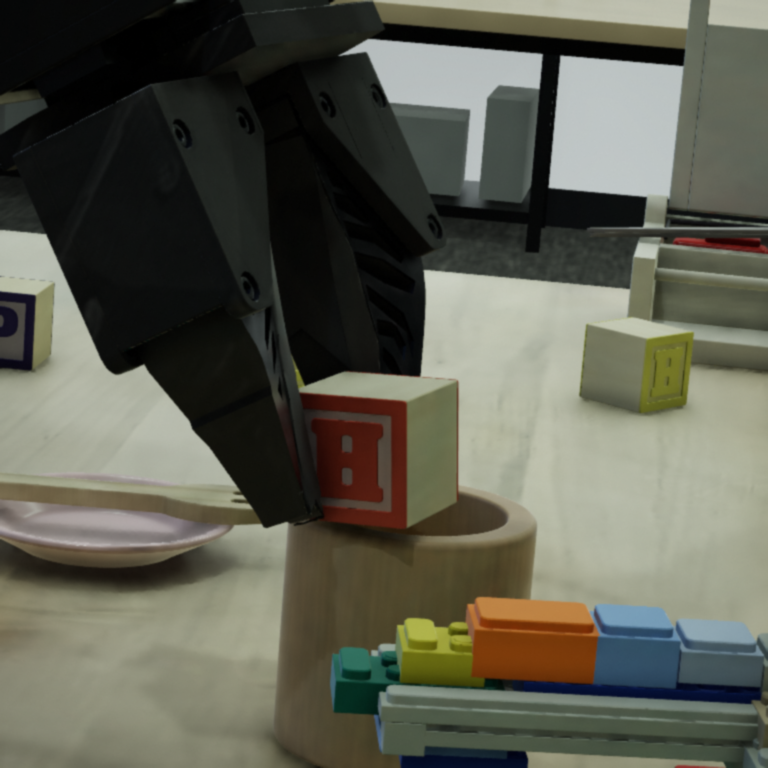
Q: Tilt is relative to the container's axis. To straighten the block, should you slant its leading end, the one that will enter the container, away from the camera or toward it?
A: away
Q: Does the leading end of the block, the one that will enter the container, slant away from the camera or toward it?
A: toward
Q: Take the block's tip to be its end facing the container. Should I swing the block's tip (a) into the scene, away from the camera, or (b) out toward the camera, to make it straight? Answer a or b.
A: a
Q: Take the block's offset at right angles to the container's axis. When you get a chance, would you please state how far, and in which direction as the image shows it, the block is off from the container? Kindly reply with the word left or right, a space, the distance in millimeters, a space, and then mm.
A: left 9.0 mm
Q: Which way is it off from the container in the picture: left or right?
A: Left
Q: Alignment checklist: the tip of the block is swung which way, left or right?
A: right
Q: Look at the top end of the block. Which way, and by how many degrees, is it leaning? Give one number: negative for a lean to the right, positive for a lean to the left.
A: +4.6°
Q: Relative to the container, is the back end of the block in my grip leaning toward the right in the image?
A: No
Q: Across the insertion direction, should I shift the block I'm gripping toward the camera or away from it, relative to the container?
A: I should shift it away from the camera.
